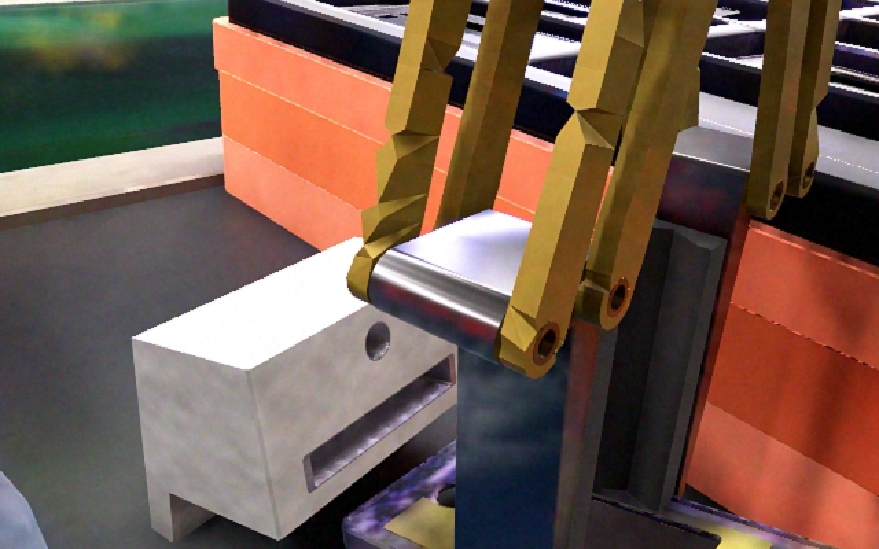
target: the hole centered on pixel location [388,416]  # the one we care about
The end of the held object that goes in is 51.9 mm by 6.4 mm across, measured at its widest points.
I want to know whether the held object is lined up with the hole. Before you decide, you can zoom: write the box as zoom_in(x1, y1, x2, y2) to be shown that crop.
zoom_in(220, 229, 540, 549)
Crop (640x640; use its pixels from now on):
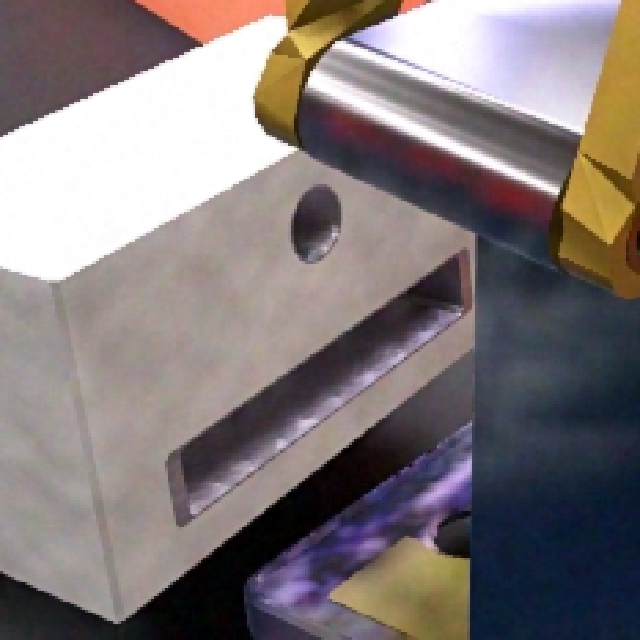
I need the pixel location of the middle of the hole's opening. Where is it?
(336, 374)
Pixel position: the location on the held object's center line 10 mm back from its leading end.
(434, 530)
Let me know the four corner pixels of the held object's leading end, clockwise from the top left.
(234, 582), (491, 404), (495, 444), (241, 628)
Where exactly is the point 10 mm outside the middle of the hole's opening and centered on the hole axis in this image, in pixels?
(400, 392)
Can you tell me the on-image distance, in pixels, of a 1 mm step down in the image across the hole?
8.2
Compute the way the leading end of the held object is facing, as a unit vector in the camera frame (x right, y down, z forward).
[-0.76, -0.13, 0.64]
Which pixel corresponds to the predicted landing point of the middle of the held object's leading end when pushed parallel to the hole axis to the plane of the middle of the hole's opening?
(365, 504)
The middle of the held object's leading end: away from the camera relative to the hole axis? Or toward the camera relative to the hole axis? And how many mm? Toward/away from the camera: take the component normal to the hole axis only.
Away, 14 mm
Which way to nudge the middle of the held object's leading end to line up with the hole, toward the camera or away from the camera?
Toward
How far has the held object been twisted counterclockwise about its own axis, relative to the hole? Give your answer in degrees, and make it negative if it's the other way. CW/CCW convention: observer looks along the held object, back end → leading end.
-1
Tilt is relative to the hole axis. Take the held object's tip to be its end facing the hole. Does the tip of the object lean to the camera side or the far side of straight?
It leans to the far side, by 4°.
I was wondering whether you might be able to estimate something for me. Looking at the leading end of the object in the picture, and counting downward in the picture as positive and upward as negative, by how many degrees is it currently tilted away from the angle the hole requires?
-2°
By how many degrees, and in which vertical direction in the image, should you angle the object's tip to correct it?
2° down
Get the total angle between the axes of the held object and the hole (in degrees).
4°
